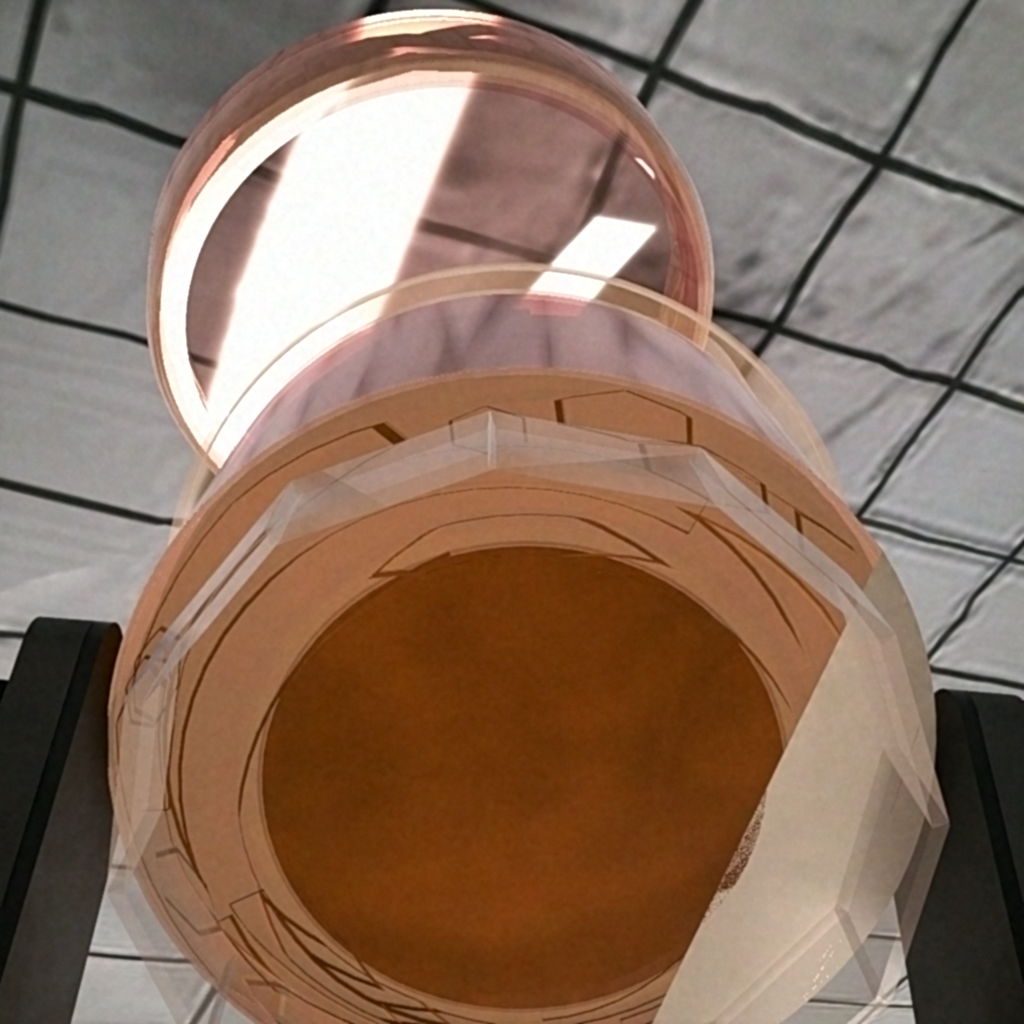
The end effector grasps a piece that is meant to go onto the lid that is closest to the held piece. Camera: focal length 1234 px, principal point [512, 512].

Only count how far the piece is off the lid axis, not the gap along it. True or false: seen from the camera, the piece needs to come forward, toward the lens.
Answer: True
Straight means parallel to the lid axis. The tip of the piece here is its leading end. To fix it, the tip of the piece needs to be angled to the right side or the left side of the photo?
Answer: It needs to be angled to the left side.
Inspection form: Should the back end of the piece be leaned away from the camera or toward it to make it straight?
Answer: The back end should be leaned 23° away from the camera.
